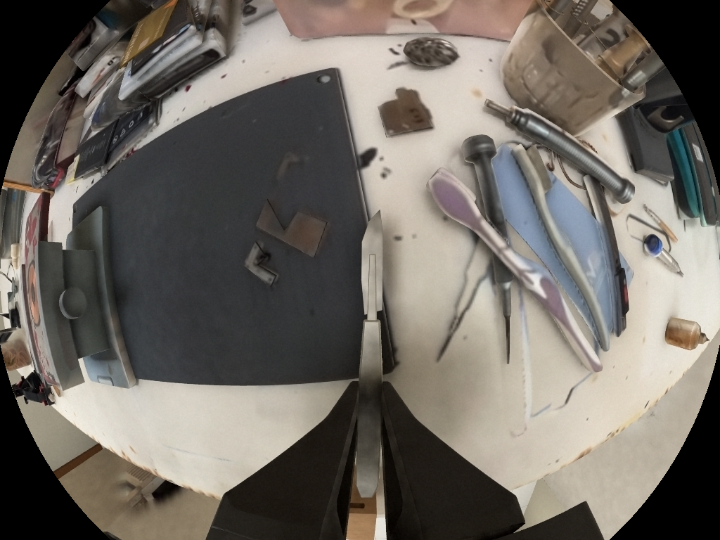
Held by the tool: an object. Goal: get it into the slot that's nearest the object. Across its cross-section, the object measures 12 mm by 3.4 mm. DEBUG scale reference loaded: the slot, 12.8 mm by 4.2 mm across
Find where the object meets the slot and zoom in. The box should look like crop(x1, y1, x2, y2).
crop(310, 440, 410, 540)
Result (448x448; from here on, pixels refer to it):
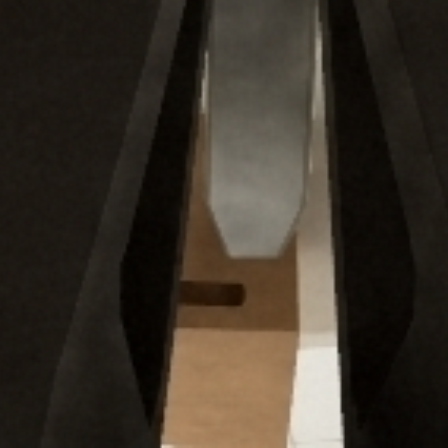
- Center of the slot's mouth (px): [193, 293]
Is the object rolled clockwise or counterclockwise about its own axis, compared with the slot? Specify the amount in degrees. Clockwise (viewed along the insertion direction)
Counterclockwise, 1.1°
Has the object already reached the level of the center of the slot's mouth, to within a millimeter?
No
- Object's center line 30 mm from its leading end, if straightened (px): [261, 93]
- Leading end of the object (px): [254, 251]
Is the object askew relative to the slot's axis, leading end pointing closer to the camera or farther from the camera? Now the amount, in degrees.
Closer, 4.4°
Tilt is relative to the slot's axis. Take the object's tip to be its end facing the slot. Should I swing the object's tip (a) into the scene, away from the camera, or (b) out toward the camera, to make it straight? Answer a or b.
a
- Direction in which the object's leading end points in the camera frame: [-0.01, 1.00, -0.06]
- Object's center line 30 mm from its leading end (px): [260, 80]
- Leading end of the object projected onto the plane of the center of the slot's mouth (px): [251, 297]
